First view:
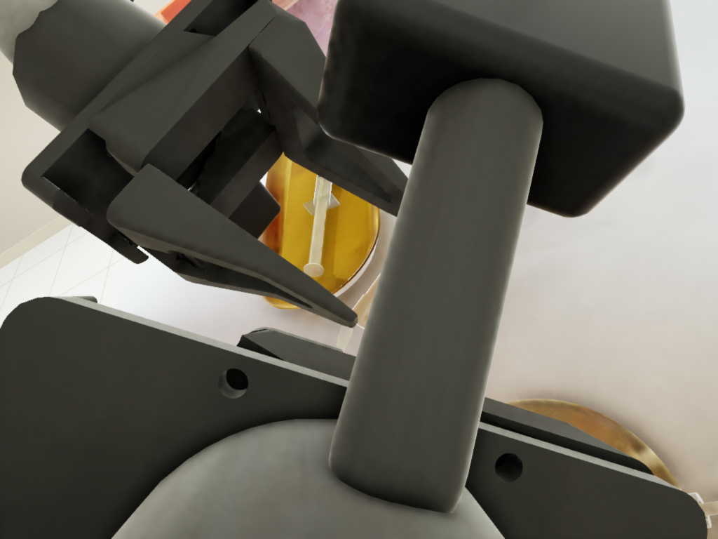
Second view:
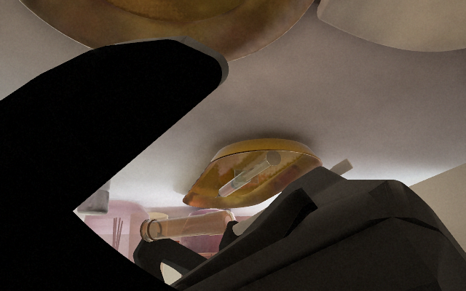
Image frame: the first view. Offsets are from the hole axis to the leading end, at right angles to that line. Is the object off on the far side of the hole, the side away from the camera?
No
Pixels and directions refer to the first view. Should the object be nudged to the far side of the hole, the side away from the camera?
Yes
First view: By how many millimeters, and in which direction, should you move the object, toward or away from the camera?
3.1 mm away from the camera
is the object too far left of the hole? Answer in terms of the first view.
yes
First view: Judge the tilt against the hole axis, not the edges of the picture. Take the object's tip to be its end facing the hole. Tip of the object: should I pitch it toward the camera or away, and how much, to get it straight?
Away, 10°
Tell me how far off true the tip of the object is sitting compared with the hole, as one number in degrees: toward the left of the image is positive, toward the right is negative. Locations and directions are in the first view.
15°
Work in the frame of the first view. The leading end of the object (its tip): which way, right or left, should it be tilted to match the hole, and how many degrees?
Right, 15°
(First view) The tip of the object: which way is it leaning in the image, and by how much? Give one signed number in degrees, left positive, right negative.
15°
